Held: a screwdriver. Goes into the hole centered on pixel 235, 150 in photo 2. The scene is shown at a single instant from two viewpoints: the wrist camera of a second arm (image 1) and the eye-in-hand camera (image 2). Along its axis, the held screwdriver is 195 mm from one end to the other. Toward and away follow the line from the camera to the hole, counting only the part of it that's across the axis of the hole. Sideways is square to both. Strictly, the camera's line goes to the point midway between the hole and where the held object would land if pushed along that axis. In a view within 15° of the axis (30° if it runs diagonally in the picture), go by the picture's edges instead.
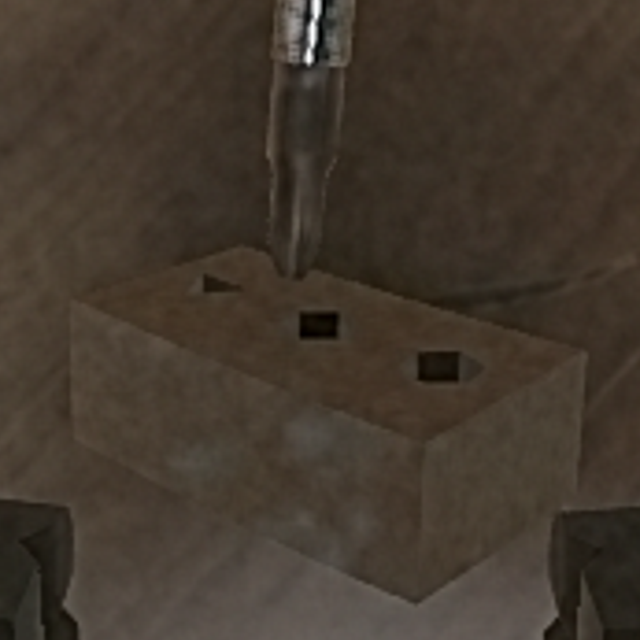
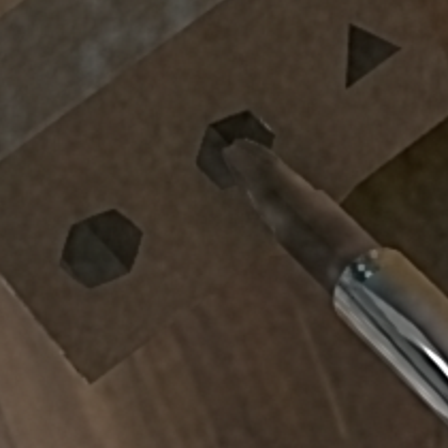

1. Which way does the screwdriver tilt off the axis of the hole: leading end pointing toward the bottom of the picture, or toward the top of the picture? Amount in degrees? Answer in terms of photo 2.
0°
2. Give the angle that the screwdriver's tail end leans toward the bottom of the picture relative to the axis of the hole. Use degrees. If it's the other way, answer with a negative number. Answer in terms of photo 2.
0
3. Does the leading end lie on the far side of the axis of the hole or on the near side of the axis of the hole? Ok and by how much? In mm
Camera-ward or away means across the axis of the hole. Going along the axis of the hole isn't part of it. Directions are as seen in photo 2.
Near side, 7 mm
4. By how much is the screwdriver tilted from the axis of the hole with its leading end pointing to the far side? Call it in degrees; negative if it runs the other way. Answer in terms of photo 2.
-6
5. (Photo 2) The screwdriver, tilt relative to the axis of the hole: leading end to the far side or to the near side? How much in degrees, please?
Near side, 6°
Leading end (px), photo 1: [291, 278]
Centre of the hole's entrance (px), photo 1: [319, 325]
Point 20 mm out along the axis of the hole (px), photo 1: [322, 161]
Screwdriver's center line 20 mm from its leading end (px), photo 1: [306, 101]
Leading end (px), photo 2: [232, 150]
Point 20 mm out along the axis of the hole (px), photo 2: [330, 241]
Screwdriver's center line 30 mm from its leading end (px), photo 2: [402, 316]
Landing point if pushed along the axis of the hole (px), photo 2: [195, 114]
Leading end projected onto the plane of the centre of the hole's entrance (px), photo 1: [290, 345]
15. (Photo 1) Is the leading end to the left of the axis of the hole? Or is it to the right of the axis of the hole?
Left
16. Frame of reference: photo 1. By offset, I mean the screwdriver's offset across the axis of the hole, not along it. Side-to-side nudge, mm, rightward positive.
3 mm
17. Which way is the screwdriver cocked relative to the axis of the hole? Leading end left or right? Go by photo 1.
Left
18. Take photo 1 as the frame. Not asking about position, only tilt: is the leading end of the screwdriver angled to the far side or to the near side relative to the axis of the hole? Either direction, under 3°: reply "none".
Near side
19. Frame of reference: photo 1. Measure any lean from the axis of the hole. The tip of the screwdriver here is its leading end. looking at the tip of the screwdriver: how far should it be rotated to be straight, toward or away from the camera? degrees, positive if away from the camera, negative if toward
+5°
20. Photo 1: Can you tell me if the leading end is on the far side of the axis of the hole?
No
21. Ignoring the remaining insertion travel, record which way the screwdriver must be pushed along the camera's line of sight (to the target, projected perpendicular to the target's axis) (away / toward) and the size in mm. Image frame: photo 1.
Away, 6 mm
